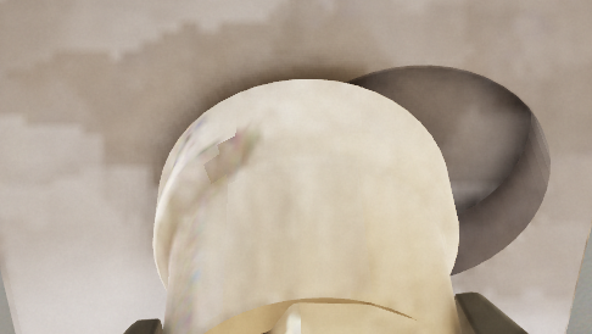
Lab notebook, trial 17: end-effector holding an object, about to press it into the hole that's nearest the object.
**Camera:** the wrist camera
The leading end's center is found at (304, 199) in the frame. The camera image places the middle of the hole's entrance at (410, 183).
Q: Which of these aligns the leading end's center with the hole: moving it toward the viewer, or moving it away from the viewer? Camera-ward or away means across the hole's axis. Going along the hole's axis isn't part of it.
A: Away

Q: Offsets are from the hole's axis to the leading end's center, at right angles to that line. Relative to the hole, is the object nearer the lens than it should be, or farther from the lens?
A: Nearer

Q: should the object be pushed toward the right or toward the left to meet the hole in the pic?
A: toward the right

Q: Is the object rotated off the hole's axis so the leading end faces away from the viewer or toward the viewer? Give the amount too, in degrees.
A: Away, 2°

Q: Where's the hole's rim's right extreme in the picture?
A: (552, 167)

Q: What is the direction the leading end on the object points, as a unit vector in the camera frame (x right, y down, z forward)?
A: [-0.06, -0.53, 0.85]

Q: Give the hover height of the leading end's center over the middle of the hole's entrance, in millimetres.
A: 4.5 mm

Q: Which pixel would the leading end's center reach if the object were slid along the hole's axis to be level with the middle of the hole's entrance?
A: (303, 178)

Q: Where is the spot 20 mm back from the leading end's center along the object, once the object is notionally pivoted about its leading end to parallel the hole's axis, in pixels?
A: (310, 308)
